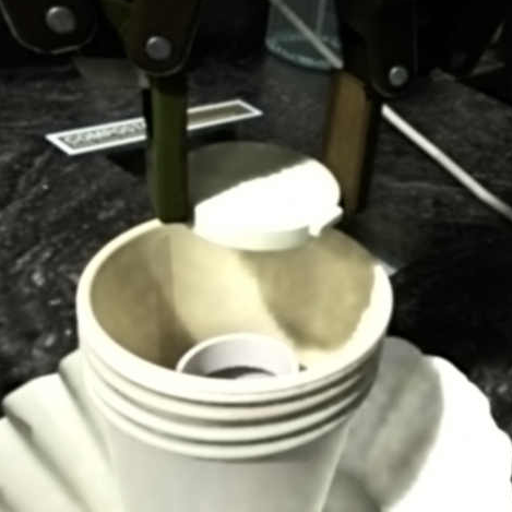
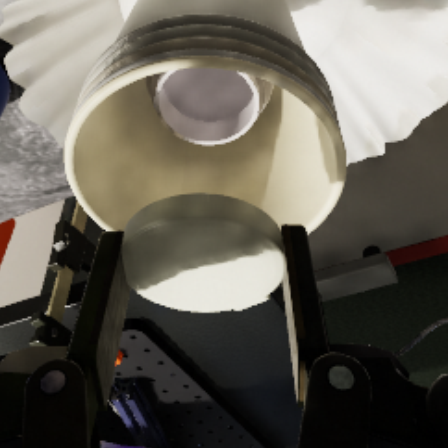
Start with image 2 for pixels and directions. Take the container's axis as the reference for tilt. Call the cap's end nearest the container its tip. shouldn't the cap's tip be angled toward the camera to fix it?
no
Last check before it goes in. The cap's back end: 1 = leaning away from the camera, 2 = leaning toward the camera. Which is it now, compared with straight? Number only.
1
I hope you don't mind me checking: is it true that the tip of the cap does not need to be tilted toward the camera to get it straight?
Yes
